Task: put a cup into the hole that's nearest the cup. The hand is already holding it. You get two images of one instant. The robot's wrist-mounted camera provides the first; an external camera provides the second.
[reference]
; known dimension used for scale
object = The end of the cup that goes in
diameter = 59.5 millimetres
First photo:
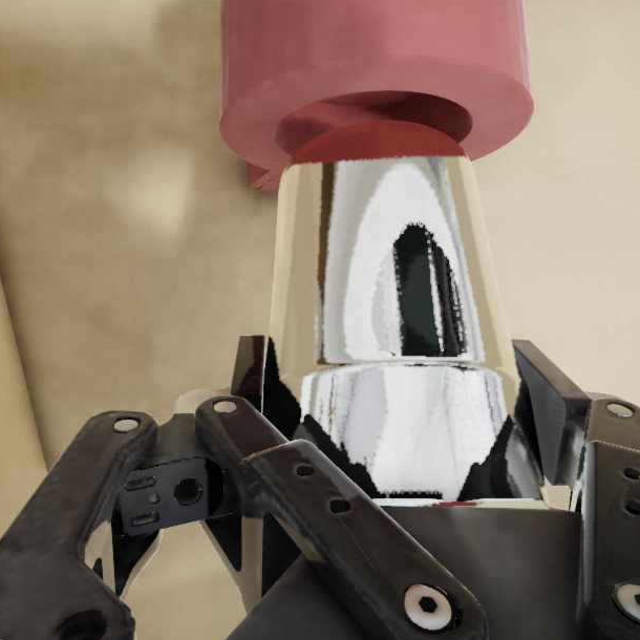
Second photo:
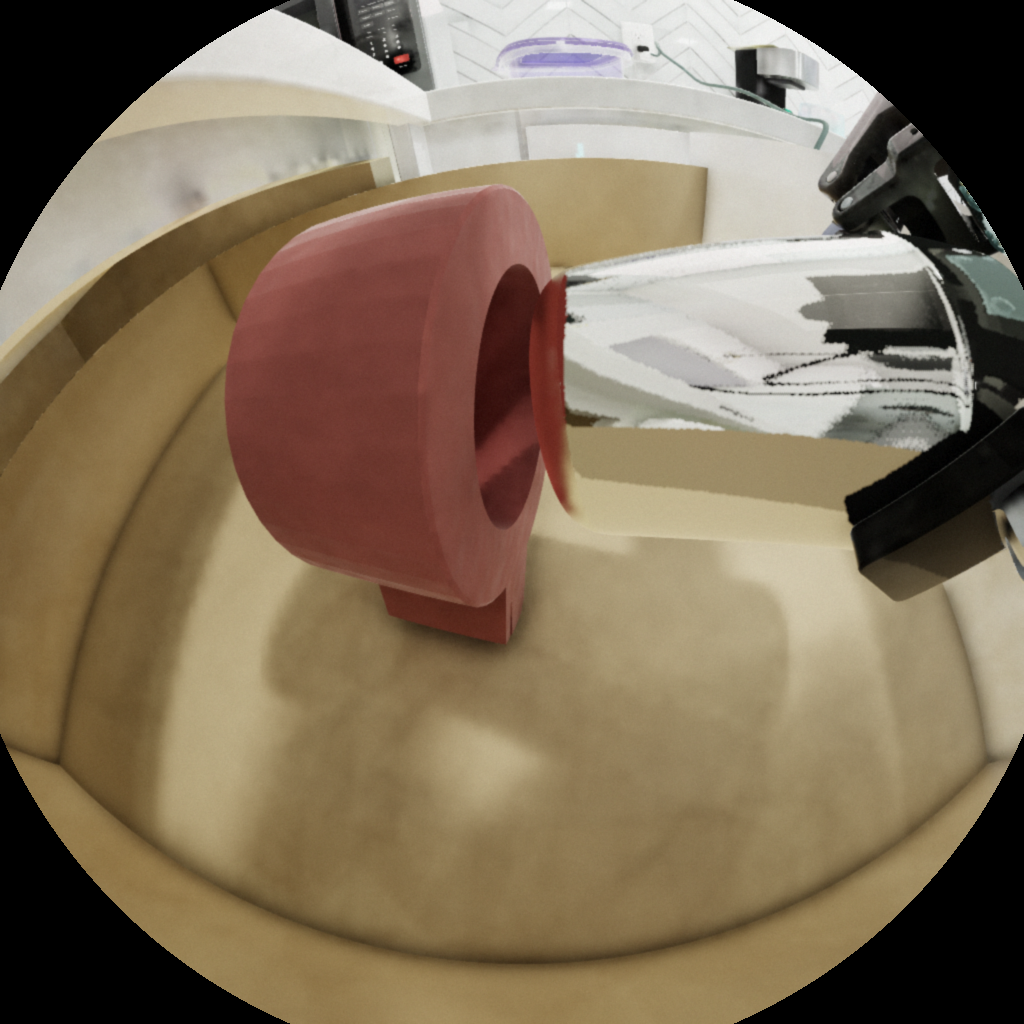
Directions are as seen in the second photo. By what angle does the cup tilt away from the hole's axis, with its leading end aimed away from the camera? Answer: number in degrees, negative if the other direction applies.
10.4
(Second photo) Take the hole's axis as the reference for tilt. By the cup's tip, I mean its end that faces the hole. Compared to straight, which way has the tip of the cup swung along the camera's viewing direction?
Away from the camera
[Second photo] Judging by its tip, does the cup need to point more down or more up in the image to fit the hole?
up
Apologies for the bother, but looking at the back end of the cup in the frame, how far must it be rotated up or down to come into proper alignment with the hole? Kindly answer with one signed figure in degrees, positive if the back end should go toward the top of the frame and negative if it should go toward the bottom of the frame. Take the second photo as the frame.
-10.9°
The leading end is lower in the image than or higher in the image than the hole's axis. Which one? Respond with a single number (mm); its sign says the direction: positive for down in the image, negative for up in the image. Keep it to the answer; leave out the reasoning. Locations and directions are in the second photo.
0
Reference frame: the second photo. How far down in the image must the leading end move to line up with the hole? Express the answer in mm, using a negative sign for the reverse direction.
0
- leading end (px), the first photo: (373,172)
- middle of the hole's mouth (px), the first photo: (371,135)
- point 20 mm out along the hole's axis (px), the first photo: (373,197)
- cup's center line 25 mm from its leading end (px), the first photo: (378,245)
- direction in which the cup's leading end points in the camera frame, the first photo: [0.00, -0.91, 0.41]
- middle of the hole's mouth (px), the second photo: (522,397)
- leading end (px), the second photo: (574,402)
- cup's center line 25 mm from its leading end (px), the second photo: (687,393)
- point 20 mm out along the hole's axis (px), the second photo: (610,405)
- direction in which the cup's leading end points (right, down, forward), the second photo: [-0.89, 0.00, 0.45]
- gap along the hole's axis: 12 mm
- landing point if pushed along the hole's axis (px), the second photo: (522,397)
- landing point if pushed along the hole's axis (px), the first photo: (372,135)
